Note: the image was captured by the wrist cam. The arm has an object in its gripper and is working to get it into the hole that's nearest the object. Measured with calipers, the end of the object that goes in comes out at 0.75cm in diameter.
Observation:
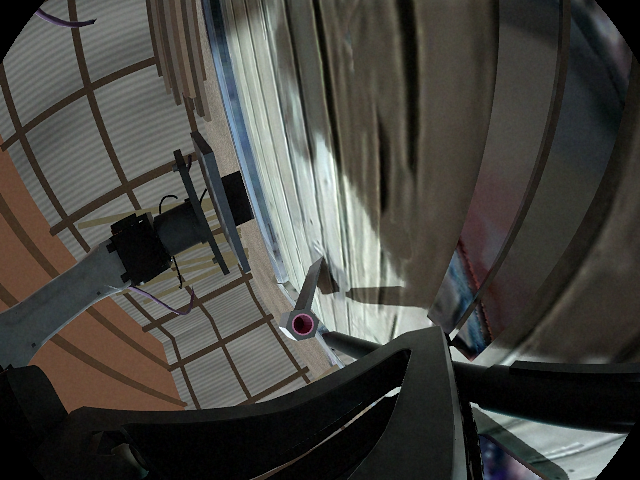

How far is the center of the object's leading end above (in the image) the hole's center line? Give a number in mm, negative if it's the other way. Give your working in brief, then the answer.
Leading end at [322, 335], hole at [302, 324]
Gap along the axis ≈ 1.2 mm
Pushed straight in, it lands at [321, 334]
Its miss has a component of 10.6 px toward the bottom of the picture
Scale that way ≈ 2.01 px/mm
Offset = 10.6 / 2.01 = 5.3 mm
=> -5.3

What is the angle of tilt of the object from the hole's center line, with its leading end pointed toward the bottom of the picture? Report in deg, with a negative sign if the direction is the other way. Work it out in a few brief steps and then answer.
Leading end at [322, 335]
50 mm back along its center line: [377, 355]
If it were straight, that would be at [368, 342]
The difference has a component of 14.0 px toward the bottom of the picture
At about 3.15 px/mm, that's 14.0 / 3.15 = 4.4 mm
Its rear end leans asin(4.4 / 50) = 5° that way, so its leading end points toward the top of the picture
=> -5

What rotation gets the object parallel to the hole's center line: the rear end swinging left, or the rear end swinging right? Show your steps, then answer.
Leading end at [322, 335]
50 mm back along its center line: [377, 355]
If it were straight, that would be at [368, 342]
The difference has a component of 9.8 px right
At about 2.9 px/mm, that's 9.8 / 2.9 = 3.4 mm
Its rear end leans asin(3.4 / 50) = 4° that way, so its leading end points left
=> Left

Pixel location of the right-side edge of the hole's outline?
[312, 324]

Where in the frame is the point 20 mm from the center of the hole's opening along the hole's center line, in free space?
[312, 325]

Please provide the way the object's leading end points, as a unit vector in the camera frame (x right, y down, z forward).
[-0.33, 0.21, 0.92]

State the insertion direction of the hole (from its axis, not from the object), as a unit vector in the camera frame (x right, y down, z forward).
[-0.27, 0.31, 0.91]
